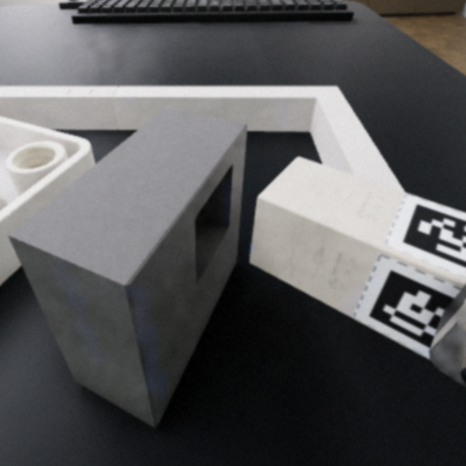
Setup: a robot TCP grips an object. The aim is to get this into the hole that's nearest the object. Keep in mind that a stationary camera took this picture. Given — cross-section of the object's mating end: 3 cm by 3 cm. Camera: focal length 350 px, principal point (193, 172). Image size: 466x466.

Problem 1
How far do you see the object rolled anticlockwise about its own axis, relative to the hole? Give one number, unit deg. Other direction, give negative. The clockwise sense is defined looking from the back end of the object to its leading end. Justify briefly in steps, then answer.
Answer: Across its leading end, its midline runs from (267, 238) to (278, 173)
Matched to the hole, that would run from (268, 238) to (277, 174)
So it's rolled about 2° clockwise
So: -2
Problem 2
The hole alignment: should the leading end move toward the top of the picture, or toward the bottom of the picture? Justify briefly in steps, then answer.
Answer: Leading end at (272, 208), hole at (214, 223)
Gap along the axis ≈ 16.5 mm
Pushed straight in, it lands at (229, 196)
Its miss has a component of 30.2 px toward the top of the picture
Scale that way ≈ 2.78 px/mm
Offset = 30.2 / 2.78 = 10.9 mm
So: Down
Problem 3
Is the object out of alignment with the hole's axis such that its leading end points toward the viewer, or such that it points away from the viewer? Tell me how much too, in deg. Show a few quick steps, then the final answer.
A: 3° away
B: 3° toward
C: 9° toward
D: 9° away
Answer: If it were straight, the object would be seen about 83° from end-on
It's seen about 74° from end-on
Its back end leans 83 - 74 = 9° toward the viewer, so its leading end points away from the viewer
So: D
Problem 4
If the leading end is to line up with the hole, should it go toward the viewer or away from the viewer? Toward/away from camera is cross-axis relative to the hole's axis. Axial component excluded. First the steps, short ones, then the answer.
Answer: Leading end at (272, 208), hole at (214, 223)
Gap along the axis ≈ 16.5 mm
Pushed straight in, it lands at (229, 196)
Its miss has a component of 6.4 px away from the viewer
Scale that way ≈ 0.73 px/mm
Offset = 6.4 / 0.73 = 8.8 mm
So: Toward
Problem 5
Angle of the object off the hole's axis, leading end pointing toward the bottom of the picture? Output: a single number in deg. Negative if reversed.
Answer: -8
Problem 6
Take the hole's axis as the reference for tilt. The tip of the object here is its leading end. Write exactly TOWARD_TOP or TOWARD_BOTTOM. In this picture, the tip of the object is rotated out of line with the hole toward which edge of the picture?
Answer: TOWARD_TOP
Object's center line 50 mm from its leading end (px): (432, 277)
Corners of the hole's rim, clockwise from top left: (232, 163), (229, 226), (196, 286), (194, 218)
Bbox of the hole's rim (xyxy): [194, 163, 232, 286]
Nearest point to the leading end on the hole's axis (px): (260, 237)
